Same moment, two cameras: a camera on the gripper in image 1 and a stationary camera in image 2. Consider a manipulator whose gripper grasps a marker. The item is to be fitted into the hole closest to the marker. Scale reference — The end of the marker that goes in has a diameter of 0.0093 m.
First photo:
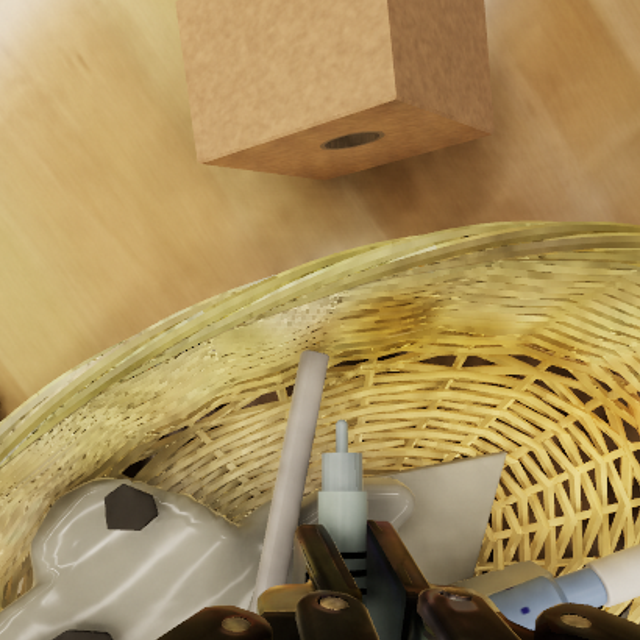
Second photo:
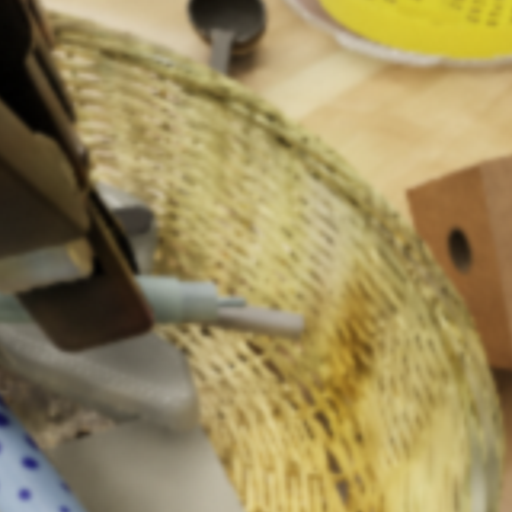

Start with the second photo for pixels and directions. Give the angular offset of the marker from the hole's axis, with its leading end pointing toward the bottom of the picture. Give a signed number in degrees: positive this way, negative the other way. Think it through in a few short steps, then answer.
Leading end at (247, 302)
20 mm back along its center line: (164, 301)
If it were straight, that would be at (169, 323)
The difference has a component of 23.2 px toward the top of the picture
At about 4.34 px/mm, that's 23.2 / 4.34 = 5.3 mm
Its tail end leans asin(5.3 / 20) = 15° that way, so its leading end points toward the bottom of the picture
Answer: 15
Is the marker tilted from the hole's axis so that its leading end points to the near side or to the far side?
Far side
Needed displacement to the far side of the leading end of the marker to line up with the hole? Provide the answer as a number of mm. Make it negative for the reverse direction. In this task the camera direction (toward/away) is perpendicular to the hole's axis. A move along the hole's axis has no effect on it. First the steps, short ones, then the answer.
The second photo: leading end at (247, 302), hole at (459, 250)
The first photo: leading end at (341, 419), hole at (352, 140)
Let g be the gap along the axis, d the offset away from the second photo's camera, and s the offset downward in the second photo
s ≈ -1.6 mm
In the second photo it looks 56.7 mm out along the axis: 0.88 g + 0.48 d = 56.7
In the first photo it looks -9.1 mm across the axis (right is positive): -0.87 d + 0.5 s = -9.1
Solving: g = 59.2 mm, d = 9.5 mm
Answer: -9.5
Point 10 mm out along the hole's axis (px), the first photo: (357, 189)
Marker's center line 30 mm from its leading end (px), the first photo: (343, 549)
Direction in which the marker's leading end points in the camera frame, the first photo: [0.00, -1.00, 0.08]
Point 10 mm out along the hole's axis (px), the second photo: (428, 259)
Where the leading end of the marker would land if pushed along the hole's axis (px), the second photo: (442, 248)
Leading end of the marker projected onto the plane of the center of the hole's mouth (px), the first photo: (310, 152)
